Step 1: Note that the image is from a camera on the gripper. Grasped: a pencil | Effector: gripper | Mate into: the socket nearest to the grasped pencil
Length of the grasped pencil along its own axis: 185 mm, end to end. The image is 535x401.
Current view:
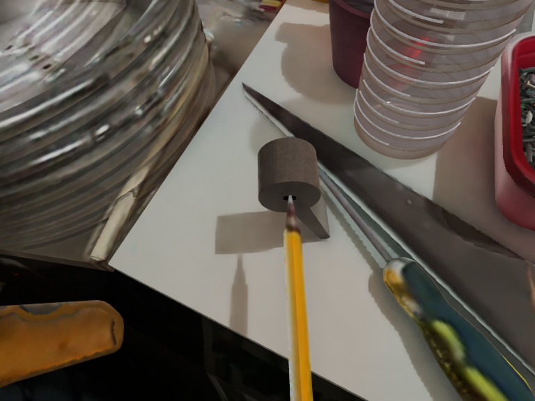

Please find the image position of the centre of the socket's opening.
(289, 198)
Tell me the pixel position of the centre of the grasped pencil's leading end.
(290, 195)
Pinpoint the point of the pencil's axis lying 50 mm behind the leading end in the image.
(294, 276)
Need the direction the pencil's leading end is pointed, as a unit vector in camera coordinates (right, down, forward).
[-0.02, -0.87, 0.50]
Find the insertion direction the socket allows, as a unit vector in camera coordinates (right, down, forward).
[-0.03, -0.87, 0.50]
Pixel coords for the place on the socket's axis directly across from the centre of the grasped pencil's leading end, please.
(289, 200)
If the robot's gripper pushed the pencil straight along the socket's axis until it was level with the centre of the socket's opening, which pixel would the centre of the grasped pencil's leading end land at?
(289, 193)
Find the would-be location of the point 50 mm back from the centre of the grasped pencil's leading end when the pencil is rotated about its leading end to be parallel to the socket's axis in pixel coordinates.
(295, 276)
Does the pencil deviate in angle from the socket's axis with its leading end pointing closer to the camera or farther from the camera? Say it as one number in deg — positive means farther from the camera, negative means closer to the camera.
0
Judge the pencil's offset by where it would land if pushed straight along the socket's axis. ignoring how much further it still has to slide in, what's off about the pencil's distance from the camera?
it's too close
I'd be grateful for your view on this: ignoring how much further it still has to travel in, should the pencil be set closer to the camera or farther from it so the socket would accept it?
farther
